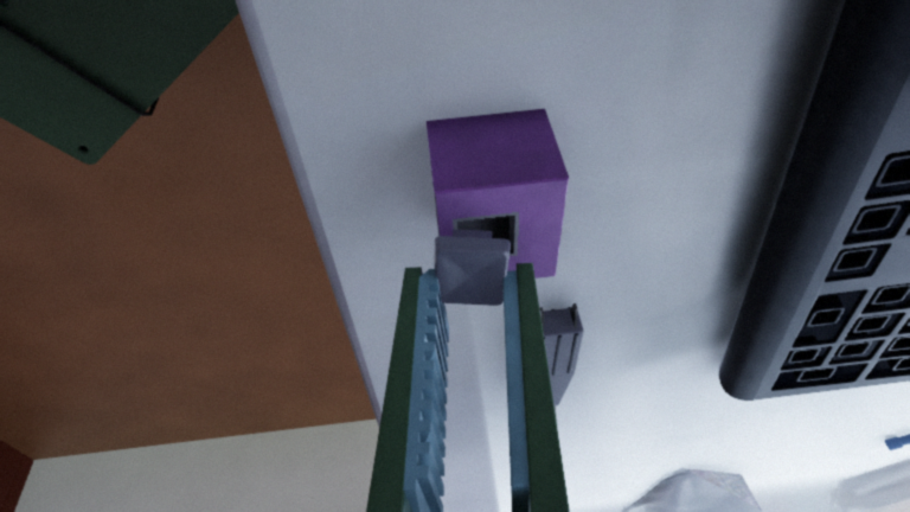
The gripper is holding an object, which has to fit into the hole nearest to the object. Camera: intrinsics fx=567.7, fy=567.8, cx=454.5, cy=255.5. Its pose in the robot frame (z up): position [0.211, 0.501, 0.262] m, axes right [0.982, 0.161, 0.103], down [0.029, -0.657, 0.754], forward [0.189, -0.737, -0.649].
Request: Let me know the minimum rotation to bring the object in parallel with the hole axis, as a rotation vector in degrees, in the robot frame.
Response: [6, 9, 0]
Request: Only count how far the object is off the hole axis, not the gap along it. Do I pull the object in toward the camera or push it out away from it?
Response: Push it out away from the camera, 4.7 mm.
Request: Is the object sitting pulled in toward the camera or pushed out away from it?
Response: Pulled in toward the camera, 4.7 mm.
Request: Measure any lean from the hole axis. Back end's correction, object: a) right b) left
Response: a
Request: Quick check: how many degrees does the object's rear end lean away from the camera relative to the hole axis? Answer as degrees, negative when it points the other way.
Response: -9
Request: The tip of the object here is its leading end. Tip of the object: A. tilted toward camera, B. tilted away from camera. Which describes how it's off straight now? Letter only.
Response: B
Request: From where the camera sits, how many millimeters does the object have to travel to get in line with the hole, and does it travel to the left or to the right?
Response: 3.8 mm, to the right
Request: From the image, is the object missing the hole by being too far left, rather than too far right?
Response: Yes
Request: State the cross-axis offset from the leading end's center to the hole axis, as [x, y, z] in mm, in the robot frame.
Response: [5.0, -3.3, 0.0]
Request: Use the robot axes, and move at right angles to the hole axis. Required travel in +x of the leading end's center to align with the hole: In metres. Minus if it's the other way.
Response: 0.0050
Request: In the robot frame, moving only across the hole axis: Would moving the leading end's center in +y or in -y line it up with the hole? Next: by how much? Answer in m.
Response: -y, 0.0033 m
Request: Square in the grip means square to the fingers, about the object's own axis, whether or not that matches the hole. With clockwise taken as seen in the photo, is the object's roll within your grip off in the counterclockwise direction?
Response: No
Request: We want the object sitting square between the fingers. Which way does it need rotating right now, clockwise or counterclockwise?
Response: It needs rotating counterclockwise, by 7°.
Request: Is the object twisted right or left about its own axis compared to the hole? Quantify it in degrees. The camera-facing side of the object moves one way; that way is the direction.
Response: right, 5°
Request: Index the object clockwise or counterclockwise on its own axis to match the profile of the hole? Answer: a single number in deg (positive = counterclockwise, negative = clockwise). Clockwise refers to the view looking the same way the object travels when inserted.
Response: 5
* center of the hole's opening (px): [486, 238]
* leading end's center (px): [471, 245]
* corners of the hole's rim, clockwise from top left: [457, 221], [515, 215], [513, 253], [459, 259]
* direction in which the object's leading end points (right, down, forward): [0.04, -0.66, 0.75]
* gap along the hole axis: 0.0055 m
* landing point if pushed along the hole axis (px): [468, 227]
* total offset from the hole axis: 0.0060 m
